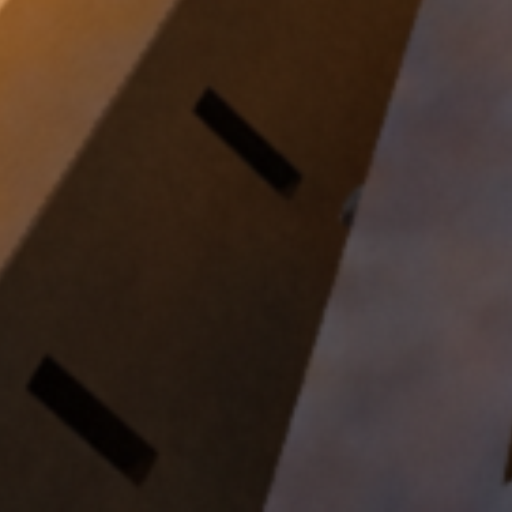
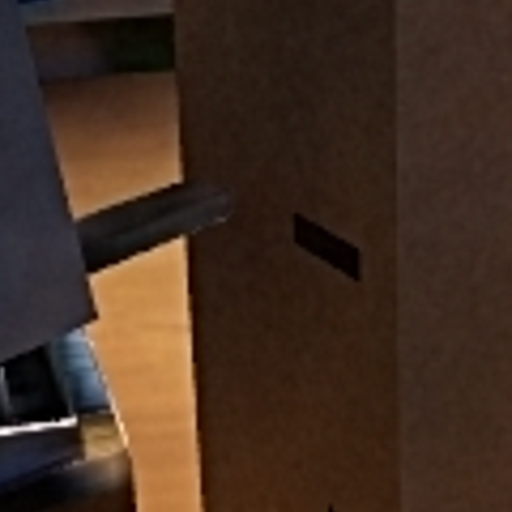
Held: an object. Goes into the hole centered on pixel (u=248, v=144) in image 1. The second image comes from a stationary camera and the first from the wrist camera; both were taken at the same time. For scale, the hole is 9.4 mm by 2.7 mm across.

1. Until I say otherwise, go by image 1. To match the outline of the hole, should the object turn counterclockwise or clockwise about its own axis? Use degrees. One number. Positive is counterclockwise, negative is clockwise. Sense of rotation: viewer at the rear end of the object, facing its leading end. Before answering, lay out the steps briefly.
Across its leading end, its midline runs from [336, 210] to [394, 257]
Matched to the hole, that would run from [337, 208] to [393, 259]
So it's rolled about 5° counterclockwise
Answer: -5
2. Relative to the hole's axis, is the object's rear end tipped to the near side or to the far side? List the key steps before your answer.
Leading end at [365, 234]
10 mm back along its center line: [467, 165]
If it were straight, that would be at [466, 177]
The difference has a component of 7.8 px to the far side
At about 9.94 px/mm, that's 7.8 / 9.94 = 0.8 mm
Its rear end leans asin(0.8 / 10) = 5° that way, so its leading end points to the near side
Answer: Far side
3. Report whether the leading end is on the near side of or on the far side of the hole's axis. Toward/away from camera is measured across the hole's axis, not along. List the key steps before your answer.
Image 1: leading end at [365, 234], hole at [248, 144]
Image 2: leading end at [220, 193], hole at [325, 245]
Let g be the gap along the axis, d the offset away from image 1's camera, and s the offset downward in image 1
s ≈ 9.2 mm
In image 1 it looks 3.6 mm out along the axis: 0.72 g + 0.69 d - 0.03 s = 3.6
In image 2 it looks -6.3 mm across the axis (down is positive): 0.63 d - 0.78 s = -6.3
Solving: g = 4.1 mm, d = 1.4 mm
Answer: Far side
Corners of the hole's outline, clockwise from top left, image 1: [207, 85], [303, 176], [289, 203], [192, 111]
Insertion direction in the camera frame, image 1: [-0.68, 0.48, 0.55]
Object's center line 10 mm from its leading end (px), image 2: [111, 234]
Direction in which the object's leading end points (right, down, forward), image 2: [0.80, -0.29, 0.53]
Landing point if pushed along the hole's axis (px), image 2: [263, 182]
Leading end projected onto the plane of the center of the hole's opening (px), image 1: [328, 255]
